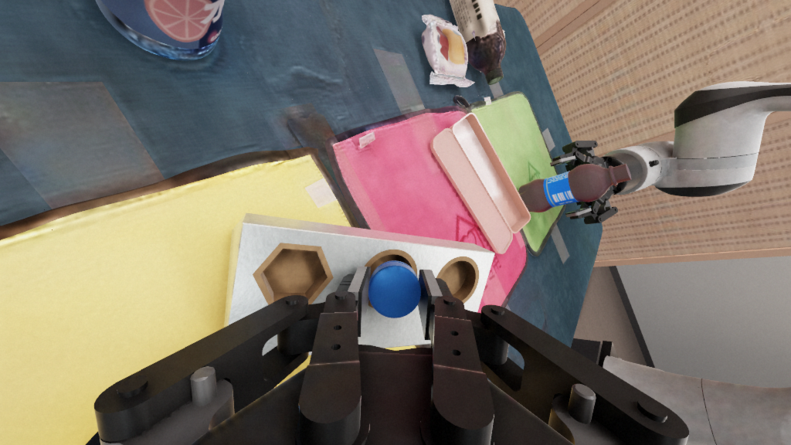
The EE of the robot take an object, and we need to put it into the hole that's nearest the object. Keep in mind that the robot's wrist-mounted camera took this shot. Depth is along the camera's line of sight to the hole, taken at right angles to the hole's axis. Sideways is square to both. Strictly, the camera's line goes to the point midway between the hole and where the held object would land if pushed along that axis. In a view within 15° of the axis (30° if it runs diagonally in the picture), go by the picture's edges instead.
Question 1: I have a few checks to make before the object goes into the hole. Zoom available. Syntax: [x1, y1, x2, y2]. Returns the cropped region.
[350, 220, 460, 330]
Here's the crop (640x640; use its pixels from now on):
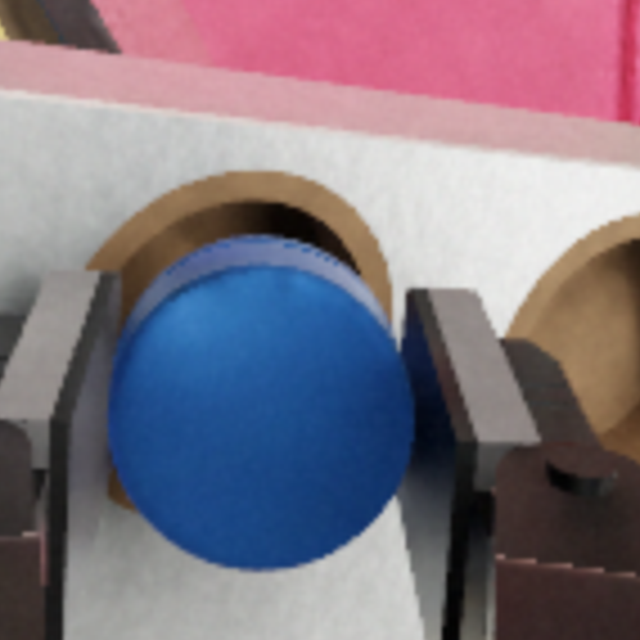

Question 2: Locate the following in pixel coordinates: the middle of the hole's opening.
(230, 348)

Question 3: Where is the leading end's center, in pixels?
(258, 378)

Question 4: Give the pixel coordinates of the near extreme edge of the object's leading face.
(167, 266)

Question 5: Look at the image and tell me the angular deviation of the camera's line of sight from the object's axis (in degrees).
13

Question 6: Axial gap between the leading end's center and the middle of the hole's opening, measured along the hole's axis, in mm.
8.2 mm

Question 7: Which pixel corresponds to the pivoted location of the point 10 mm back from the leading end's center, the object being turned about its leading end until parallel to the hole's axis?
(300, 423)

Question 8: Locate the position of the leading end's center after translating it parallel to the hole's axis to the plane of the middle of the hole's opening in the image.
(226, 345)

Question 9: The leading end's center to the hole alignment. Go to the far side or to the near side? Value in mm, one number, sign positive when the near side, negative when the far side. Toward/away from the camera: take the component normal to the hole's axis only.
-0.7

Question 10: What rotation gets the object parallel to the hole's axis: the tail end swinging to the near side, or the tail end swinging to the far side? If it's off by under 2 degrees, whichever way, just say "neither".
far side

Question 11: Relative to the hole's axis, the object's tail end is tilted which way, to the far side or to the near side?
near side

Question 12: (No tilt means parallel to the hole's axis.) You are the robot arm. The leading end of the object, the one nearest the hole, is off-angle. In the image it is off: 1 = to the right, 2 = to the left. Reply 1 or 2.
1
